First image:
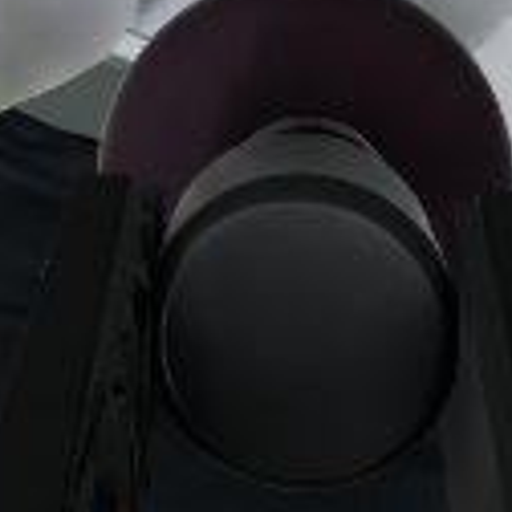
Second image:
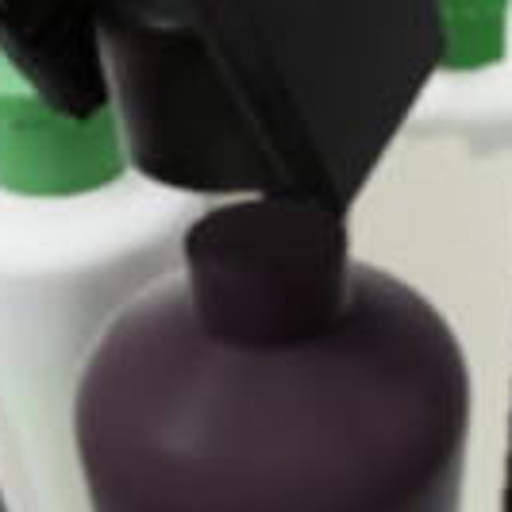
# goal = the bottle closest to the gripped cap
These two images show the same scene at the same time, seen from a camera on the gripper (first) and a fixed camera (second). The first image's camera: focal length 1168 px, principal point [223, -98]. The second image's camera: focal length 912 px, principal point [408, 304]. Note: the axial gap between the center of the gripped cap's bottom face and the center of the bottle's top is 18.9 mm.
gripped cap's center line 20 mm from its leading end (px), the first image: [300, 328]
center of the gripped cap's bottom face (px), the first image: [298, 267]
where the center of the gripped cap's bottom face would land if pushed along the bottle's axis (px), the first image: [297, 231]
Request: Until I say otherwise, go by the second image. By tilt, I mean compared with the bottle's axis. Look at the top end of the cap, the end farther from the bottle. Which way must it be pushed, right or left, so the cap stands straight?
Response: Right
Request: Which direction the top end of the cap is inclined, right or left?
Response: It is inclined to the left.
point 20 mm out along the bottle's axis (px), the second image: [257, 123]
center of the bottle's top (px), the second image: [267, 238]
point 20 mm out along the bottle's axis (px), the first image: [311, 256]
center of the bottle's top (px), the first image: [308, 220]
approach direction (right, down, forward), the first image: [0.05, 0.05, 1.00]
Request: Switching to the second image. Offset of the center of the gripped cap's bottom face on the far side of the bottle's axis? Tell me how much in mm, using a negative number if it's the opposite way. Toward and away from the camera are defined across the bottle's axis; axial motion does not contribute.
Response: 0
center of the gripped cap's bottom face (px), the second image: [242, 131]
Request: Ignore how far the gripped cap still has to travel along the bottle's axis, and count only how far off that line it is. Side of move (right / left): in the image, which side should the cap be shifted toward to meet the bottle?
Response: Right
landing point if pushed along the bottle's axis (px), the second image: [252, 240]
